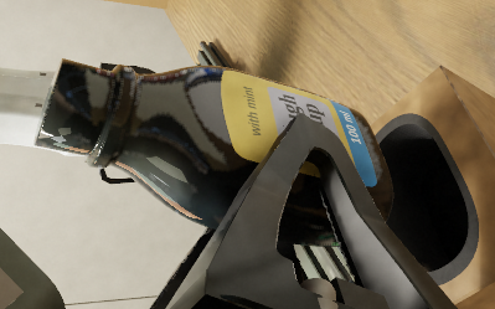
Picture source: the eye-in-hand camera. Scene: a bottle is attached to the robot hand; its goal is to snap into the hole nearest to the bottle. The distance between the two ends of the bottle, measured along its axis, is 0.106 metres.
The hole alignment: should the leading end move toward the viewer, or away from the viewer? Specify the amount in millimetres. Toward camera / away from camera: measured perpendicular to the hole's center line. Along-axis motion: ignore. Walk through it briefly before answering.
Leading end at (358, 174), hole at (414, 191)
Gap along the axis ≈ 27.1 mm
Pushed straight in, it lands at (407, 194)
Its miss has a component of 5.4 px away from the viewer
Scale that way ≈ 2.13 px/mm
Offset = 5.4 / 2.13 = 2.5 mm
Answer: toward, 2.5 mm
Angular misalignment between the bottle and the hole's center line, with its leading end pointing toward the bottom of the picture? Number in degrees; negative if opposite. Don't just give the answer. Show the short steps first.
Leading end at (358, 174)
50 mm back along its center line: (233, 144)
If it were straight, that would be at (244, 128)
The difference has a component of 19.5 px toward the bottom of the picture
At about 3.28 px/mm, that's 19.5 / 3.28 = 5.9 mm
Its tail end leans asin(5.9 / 50) = 7° that way, so its leading end points toward the top of the picture
Answer: -7
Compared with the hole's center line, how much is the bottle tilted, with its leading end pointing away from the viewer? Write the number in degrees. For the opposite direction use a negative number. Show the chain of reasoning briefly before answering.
If it were straight, the bottle would be seen about 47° from end-on
It's seen about 52° from end-on
Its tail end leans 52 - 47 = 5° away from the viewer, so its leading end points toward the viewer
Answer: -5
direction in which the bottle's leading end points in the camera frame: [0.86, 0.30, 0.42]
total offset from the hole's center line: 3.1 mm
